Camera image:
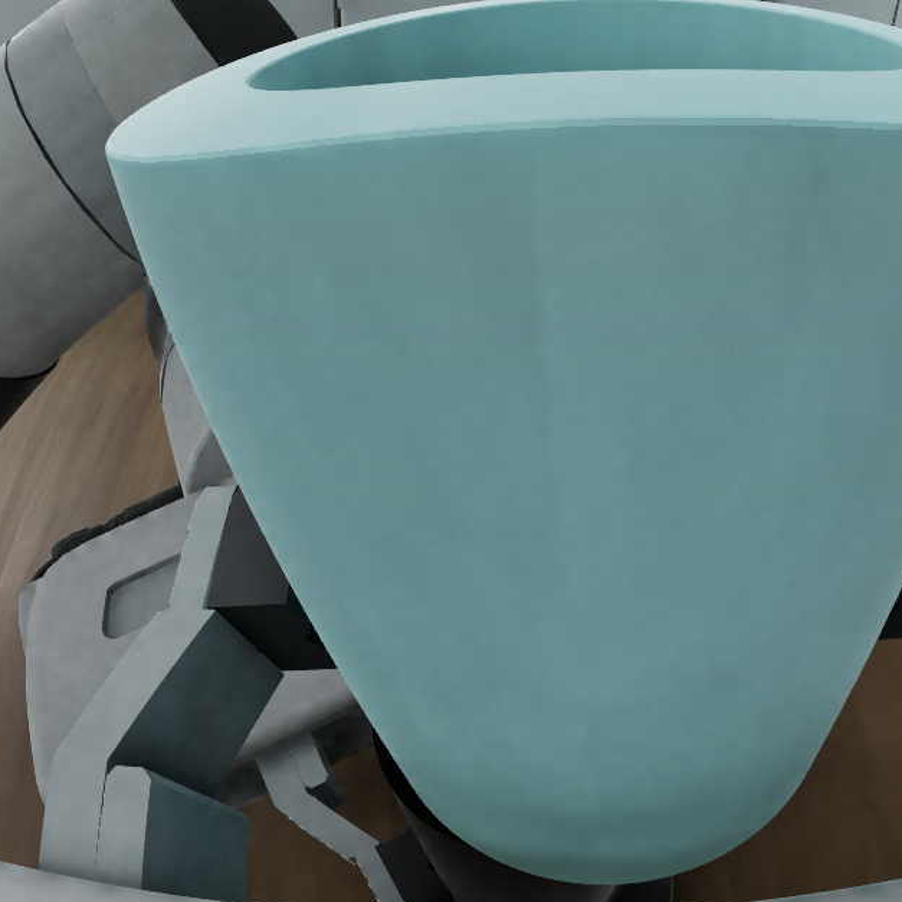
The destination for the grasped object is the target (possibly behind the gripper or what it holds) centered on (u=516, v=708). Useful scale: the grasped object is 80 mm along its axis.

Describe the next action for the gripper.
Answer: Tilt the grasped object's top 6° right, pivoting on its leading end. Shift the grasped object 13 mm left and 3 mm to the near side. Then guide it straight on.

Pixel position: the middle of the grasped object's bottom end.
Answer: (605, 665)

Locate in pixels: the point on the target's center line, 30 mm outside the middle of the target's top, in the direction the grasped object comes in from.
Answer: (509, 583)

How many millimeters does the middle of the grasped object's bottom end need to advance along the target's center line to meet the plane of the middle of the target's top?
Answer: 9 mm

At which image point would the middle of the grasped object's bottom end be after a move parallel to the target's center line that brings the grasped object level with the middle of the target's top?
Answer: (600, 695)

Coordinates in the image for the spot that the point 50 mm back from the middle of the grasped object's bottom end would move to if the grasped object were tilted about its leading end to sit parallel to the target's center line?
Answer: (648, 363)
